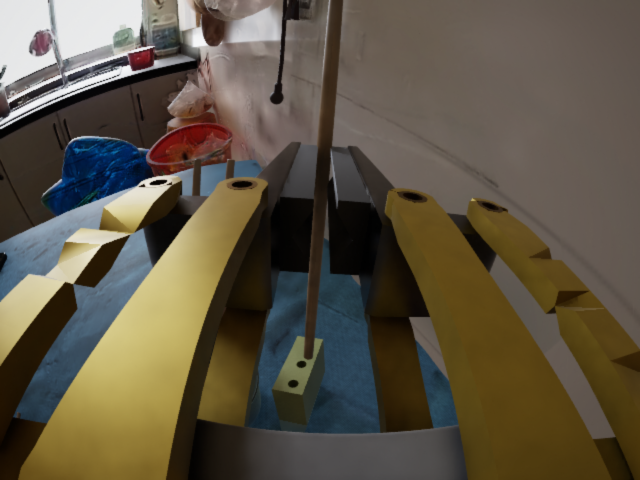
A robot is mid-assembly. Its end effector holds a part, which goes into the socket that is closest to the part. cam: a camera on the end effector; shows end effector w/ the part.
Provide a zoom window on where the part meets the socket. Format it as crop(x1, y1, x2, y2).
crop(260, 300, 360, 400)
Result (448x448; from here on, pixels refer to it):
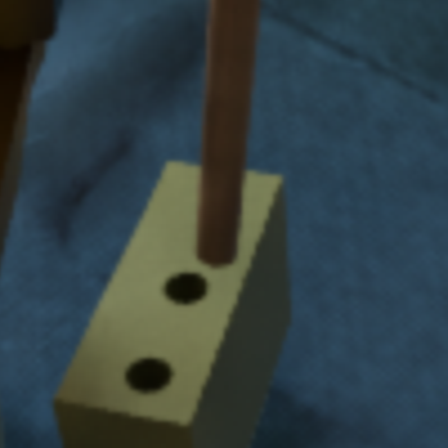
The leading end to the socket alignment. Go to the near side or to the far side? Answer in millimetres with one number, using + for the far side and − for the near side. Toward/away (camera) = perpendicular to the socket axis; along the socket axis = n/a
1.2
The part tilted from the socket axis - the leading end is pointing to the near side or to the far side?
Far side
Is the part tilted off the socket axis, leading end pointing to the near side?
No
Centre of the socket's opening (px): x=185, y=288
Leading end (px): x=216, y=252
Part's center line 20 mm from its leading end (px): x=221, y=177
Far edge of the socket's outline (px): x=184, y=272
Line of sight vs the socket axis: 45.0°
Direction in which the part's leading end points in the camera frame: [-0.07, 0.84, 0.53]
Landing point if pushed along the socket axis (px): x=220, y=289
